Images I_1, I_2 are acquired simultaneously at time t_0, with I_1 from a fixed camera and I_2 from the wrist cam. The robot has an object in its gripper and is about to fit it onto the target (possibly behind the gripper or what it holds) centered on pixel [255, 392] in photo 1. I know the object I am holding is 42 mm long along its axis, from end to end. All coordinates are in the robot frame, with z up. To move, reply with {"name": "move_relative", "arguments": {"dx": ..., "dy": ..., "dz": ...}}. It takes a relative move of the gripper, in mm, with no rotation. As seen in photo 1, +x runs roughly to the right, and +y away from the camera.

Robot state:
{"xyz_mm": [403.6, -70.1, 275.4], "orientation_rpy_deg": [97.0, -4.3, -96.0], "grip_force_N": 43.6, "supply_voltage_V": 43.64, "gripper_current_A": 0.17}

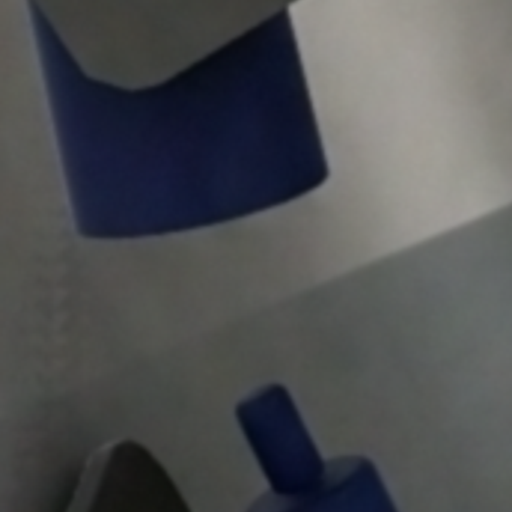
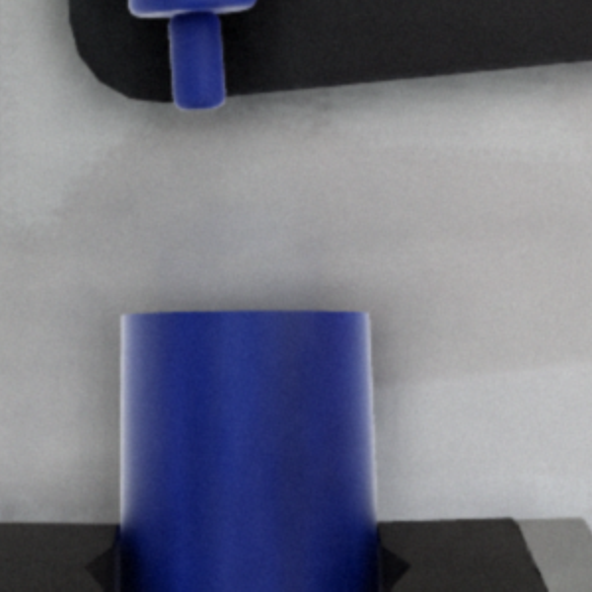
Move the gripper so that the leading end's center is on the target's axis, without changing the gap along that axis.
{"name": "move_relative", "arguments": {"dx": -3.5, "dy": 2.6, "dz": 0.0}}
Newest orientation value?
[97.0, -4.3, -96.0]
